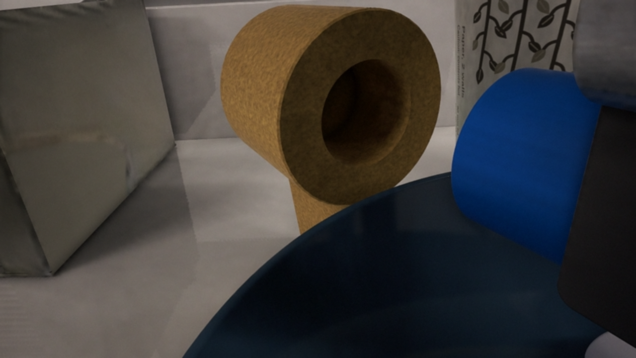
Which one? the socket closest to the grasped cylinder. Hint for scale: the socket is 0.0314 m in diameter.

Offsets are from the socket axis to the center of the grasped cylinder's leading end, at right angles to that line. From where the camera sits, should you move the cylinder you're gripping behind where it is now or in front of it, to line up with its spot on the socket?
Behind
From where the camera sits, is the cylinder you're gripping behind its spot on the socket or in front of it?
In front
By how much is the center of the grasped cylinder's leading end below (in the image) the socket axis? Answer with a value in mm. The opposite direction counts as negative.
-3.9
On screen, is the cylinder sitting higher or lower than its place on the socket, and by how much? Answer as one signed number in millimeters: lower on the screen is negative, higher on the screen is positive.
+3.9 mm
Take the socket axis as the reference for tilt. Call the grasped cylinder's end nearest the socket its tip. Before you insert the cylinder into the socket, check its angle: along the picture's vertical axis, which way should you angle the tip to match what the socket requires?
Up
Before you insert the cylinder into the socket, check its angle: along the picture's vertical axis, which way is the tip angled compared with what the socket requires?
Down
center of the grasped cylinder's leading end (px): (506, 148)
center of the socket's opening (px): (368, 115)
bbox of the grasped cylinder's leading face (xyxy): [448, 67, 557, 221]
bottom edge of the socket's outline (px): (349, 166)
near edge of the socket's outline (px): (325, 100)
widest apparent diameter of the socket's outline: 112 px
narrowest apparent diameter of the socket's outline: 85 px
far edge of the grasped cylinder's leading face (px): (545, 164)
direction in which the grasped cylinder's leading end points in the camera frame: [-0.50, -0.33, 0.80]
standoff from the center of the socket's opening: 46.8 mm
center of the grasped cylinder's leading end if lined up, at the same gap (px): (511, 172)
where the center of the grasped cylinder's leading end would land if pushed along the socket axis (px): (361, 98)
